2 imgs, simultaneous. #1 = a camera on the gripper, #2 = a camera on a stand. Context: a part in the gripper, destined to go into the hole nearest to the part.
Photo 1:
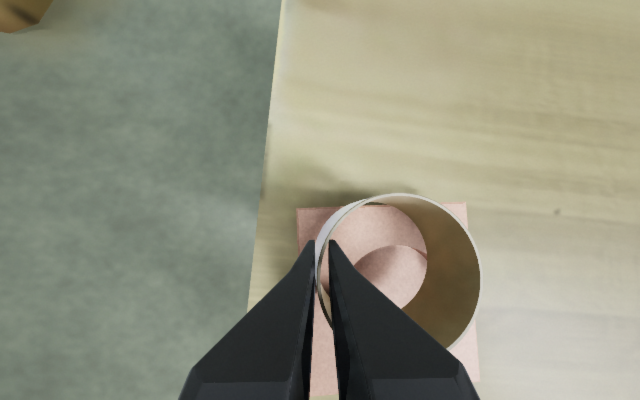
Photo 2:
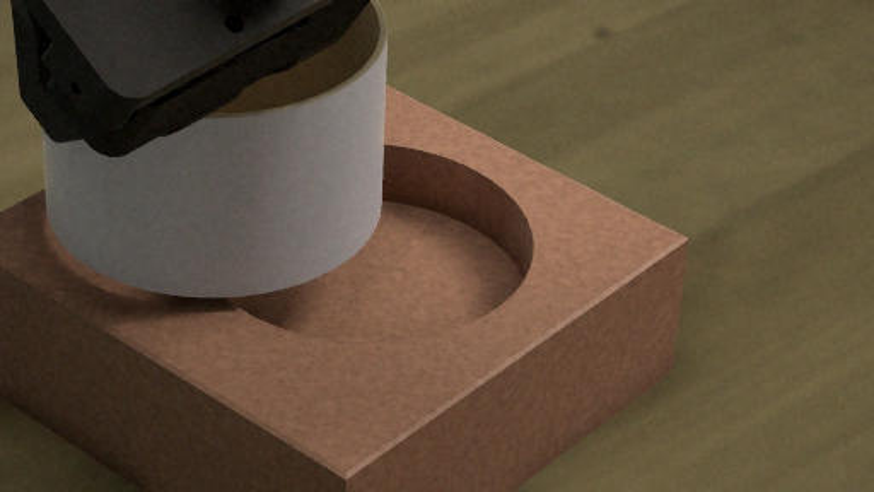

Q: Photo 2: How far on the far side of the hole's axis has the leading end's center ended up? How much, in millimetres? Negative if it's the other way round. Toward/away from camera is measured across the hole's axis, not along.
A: 10
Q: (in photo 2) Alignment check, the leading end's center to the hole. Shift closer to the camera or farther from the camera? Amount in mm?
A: Closer, 10 mm
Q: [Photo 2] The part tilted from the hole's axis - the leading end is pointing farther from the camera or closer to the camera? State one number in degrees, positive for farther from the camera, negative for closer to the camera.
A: -1
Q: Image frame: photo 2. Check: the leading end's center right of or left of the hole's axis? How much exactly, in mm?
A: Left, 36 mm
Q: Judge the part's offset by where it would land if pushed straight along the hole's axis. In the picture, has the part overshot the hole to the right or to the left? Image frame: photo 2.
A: It has overshot to the left.
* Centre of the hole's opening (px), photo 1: (397, 304)
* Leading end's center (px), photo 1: (372, 258)
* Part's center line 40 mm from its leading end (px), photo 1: (395, 272)
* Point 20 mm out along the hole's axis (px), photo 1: (410, 318)
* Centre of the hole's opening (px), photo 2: (363, 237)
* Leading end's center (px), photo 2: (214, 199)
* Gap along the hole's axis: 3 mm
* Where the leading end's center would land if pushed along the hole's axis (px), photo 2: (214, 210)
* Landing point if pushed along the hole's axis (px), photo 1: (370, 257)
